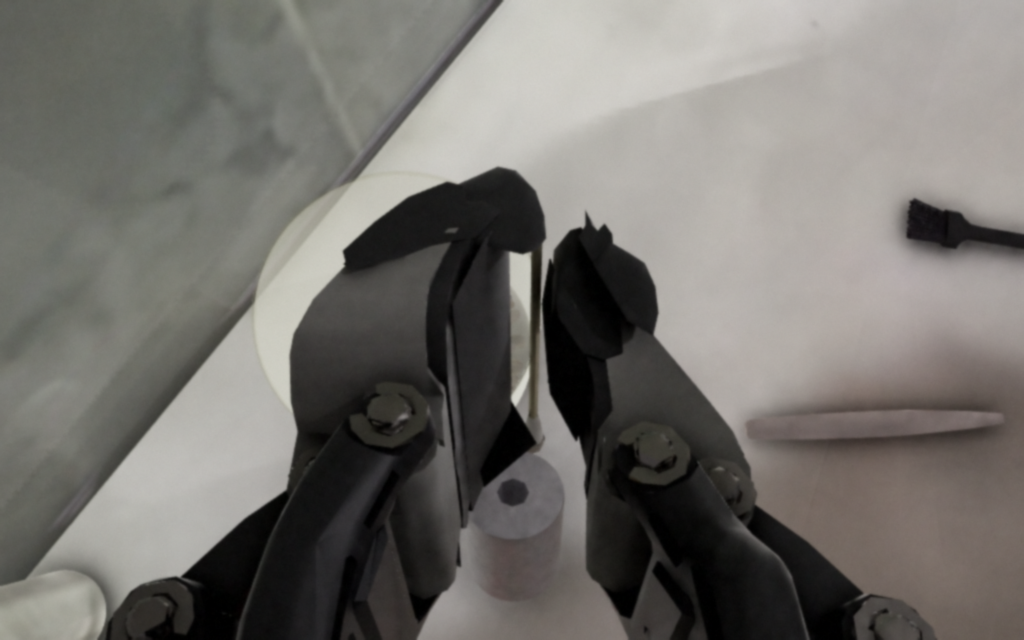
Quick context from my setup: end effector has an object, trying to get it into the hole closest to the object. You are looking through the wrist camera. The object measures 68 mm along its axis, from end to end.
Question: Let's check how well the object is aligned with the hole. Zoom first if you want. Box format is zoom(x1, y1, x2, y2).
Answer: zoom(420, 360, 640, 580)
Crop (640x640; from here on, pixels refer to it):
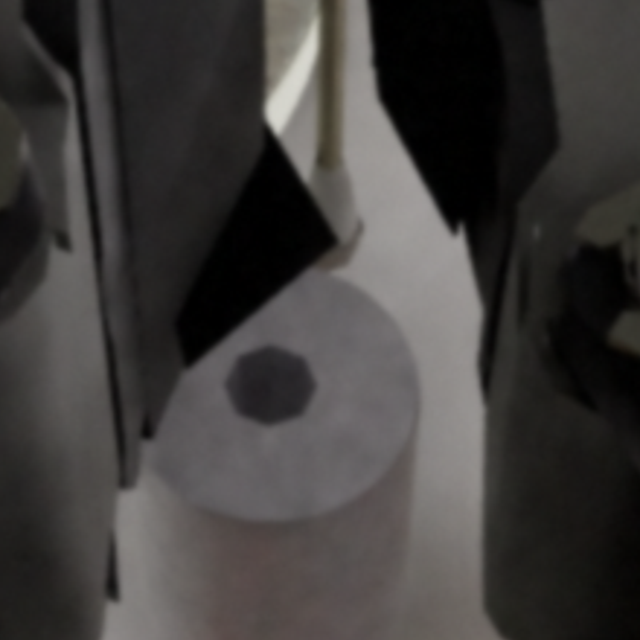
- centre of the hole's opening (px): [270, 385]
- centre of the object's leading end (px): [327, 259]
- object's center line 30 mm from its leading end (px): [332, 13]
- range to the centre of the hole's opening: 20.0 cm
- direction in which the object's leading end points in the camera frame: [0.01, 0.72, 0.70]
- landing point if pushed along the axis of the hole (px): [323, 432]
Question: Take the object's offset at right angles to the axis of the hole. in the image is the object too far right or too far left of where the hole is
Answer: too far right
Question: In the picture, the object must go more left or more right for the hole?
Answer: More left
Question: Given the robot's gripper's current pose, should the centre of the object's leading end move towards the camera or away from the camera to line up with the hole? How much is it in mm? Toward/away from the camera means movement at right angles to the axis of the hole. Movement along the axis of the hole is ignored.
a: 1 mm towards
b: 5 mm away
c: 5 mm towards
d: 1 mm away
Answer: b
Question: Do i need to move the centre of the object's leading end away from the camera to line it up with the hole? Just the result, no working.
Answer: yes
